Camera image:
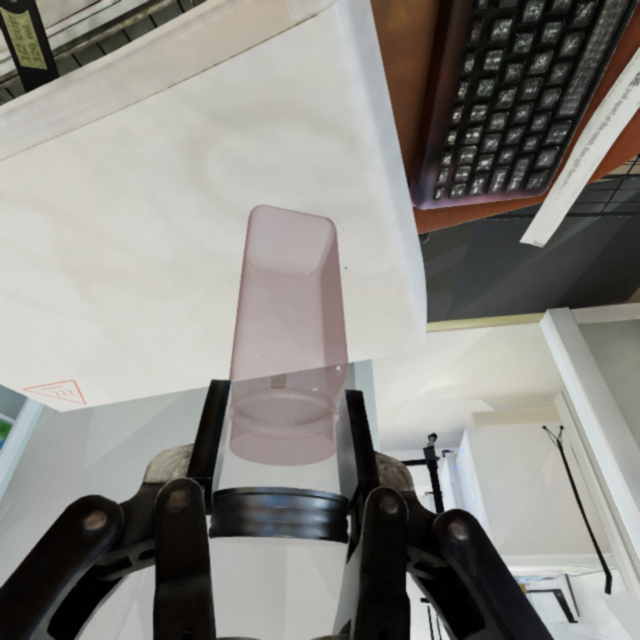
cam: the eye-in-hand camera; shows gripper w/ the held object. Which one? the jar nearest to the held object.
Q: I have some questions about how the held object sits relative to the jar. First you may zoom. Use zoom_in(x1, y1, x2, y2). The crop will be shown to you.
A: zoom_in(150, 380, 390, 620)
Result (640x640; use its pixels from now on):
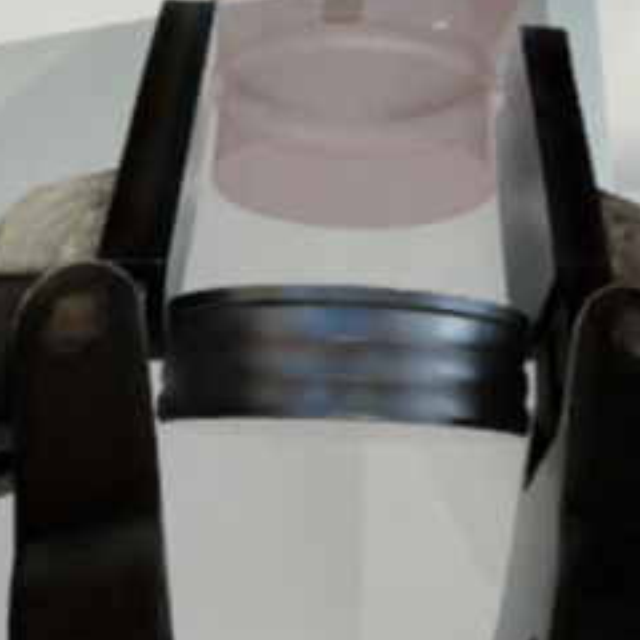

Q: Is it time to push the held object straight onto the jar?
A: No. Tilt the held object's tail end 4° nearer to the camera, pivoting on its leading end. Then push it straight on.
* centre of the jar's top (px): x=356, y=186
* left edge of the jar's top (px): x=210, y=181
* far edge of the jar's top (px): x=354, y=229
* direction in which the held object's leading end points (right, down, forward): [0.03, -0.84, 0.55]
